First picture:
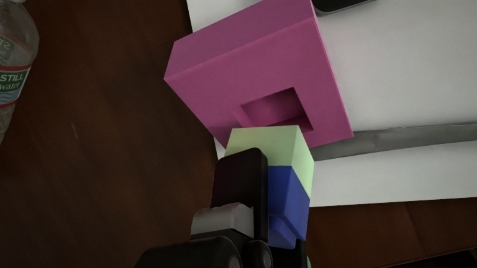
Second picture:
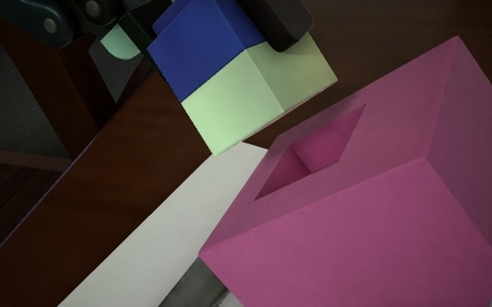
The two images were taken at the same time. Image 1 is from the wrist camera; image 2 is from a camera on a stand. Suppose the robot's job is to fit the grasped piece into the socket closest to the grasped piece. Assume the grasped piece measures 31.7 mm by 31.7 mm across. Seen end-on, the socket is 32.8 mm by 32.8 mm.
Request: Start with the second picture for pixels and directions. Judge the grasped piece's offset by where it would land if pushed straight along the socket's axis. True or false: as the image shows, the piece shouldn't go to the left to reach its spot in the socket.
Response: True
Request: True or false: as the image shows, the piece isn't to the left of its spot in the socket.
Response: False
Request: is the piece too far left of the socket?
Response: yes
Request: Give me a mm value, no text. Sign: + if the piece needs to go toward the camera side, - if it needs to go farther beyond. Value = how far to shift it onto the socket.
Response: 2
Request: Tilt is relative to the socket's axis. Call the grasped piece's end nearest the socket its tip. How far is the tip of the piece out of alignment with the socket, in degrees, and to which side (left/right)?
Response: 6 degrees, left
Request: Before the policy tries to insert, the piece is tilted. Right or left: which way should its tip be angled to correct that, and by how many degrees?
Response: Right, 6 degrees
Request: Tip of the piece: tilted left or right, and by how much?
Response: Left by 6°
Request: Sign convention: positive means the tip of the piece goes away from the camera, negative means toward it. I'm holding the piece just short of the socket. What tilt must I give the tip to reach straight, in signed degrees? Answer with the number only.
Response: 13
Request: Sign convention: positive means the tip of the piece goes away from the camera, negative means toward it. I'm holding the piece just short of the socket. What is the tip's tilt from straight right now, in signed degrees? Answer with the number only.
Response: -13
